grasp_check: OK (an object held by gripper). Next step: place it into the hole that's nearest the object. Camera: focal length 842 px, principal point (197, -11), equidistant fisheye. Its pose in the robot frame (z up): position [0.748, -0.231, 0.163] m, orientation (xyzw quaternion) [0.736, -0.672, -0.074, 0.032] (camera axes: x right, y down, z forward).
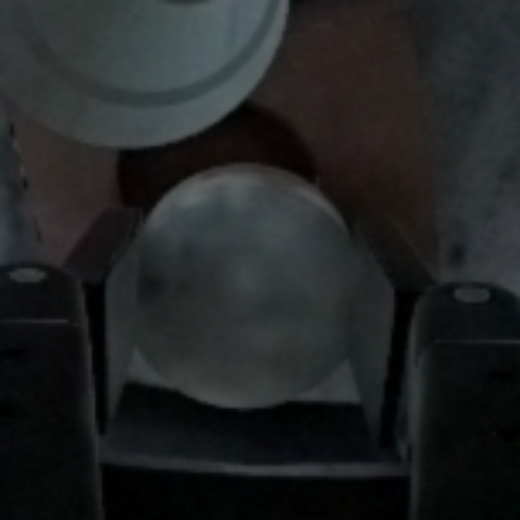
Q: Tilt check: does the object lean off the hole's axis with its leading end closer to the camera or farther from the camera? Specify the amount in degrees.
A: Farther, 8 deg
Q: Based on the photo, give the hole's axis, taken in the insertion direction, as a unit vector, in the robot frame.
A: [0.00, 0.00, -1.00]
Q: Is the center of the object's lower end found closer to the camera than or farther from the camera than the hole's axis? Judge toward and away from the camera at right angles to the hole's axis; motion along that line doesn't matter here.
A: Farther
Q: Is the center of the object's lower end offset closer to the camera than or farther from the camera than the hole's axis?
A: Farther
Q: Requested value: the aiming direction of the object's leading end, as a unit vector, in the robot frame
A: [-0.15, -0.01, -0.99]
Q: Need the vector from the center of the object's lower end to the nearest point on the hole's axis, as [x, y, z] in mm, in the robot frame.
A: [8.1, 6.6, 0.0]
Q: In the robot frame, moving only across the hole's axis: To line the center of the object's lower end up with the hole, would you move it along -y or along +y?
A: +y
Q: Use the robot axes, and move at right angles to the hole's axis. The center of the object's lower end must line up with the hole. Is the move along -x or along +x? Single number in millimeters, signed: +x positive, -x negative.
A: 8.1
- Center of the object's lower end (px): (244, 269)
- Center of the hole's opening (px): (213, 195)
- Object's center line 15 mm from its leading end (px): (243, 301)
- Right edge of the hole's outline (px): (318, 202)
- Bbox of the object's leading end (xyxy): [135, 164, 354, 366]
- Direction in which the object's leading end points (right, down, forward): [0.06, 0.00, 1.00]
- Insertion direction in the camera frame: [0.07, -0.15, 0.99]
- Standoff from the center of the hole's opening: 11.6 mm
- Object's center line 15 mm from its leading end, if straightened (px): (243, 314)
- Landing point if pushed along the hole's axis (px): (245, 240)
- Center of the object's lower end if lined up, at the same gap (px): (209, 222)
